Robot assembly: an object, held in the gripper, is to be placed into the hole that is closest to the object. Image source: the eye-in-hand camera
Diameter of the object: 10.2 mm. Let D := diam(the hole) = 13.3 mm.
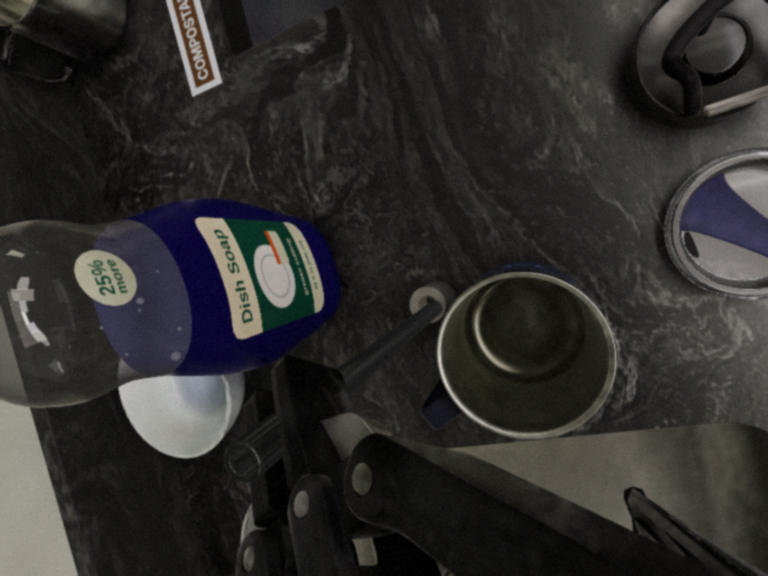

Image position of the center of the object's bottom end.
(435, 308)
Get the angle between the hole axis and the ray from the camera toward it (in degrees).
15
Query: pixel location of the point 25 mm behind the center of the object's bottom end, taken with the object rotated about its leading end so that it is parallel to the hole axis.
(427, 314)
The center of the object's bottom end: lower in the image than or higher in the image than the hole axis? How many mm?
1.4 mm lower
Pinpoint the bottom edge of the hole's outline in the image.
(427, 314)
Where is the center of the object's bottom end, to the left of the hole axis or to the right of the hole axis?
Right
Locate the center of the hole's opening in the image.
(427, 305)
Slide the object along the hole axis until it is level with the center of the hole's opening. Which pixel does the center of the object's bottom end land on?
(435, 307)
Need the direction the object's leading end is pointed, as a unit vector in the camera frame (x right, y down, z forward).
[0.32, -0.13, 0.94]
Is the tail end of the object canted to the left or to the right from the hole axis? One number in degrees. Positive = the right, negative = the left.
0
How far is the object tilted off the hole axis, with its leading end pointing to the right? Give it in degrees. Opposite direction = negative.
0
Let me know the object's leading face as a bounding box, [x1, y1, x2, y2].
[427, 300, 442, 315]
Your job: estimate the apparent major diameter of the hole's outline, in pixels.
19
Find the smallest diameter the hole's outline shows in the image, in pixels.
18
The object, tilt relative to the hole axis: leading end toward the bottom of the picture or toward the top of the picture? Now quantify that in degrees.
1° up
